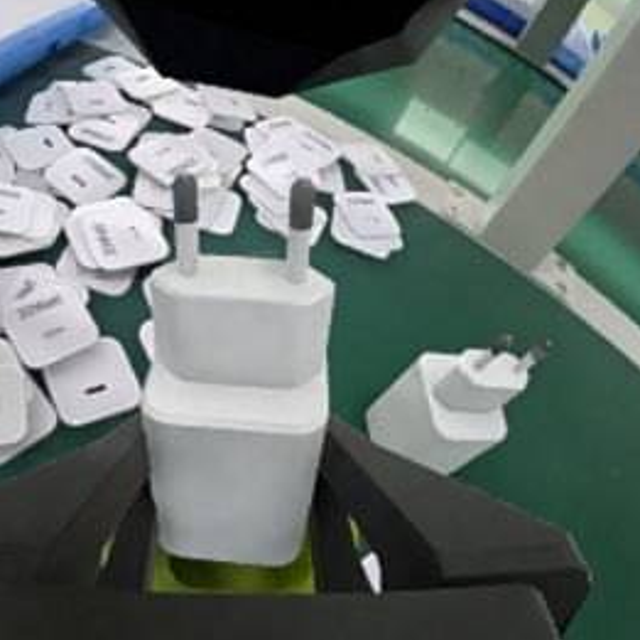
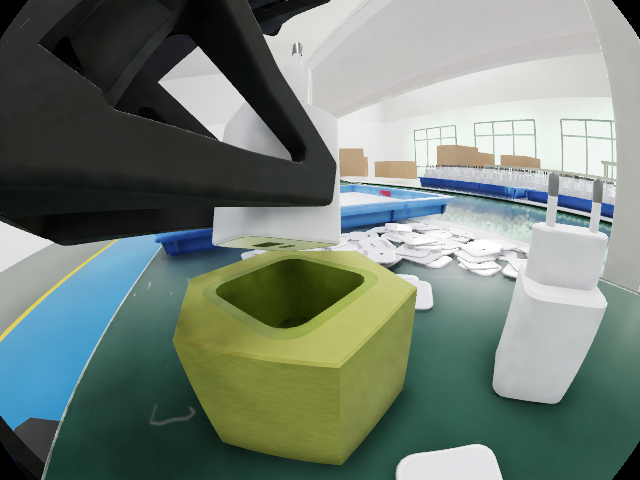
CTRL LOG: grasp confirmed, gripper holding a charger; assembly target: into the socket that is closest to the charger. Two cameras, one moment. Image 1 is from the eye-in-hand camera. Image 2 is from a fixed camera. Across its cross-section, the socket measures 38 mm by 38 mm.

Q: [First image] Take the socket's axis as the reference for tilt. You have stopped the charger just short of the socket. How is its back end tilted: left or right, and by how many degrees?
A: Left, 12.1°
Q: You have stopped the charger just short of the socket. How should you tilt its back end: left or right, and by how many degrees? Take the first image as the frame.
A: Right, 12.1°
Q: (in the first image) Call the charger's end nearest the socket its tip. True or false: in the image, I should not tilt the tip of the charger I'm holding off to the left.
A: False
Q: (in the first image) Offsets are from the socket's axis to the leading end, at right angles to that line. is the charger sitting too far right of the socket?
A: no
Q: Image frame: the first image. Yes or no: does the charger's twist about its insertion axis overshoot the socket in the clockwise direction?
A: Yes
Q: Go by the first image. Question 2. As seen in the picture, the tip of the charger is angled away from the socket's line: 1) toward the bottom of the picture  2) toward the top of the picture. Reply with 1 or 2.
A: 1
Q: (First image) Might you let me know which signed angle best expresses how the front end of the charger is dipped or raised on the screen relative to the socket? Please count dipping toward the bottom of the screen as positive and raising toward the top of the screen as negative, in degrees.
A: +19.9°
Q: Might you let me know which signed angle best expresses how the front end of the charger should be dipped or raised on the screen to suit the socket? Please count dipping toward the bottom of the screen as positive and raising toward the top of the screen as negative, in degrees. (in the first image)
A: -19.9°
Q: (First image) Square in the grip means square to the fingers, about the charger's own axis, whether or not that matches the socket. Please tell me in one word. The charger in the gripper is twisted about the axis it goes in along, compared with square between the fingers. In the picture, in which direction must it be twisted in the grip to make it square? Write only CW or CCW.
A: CCW
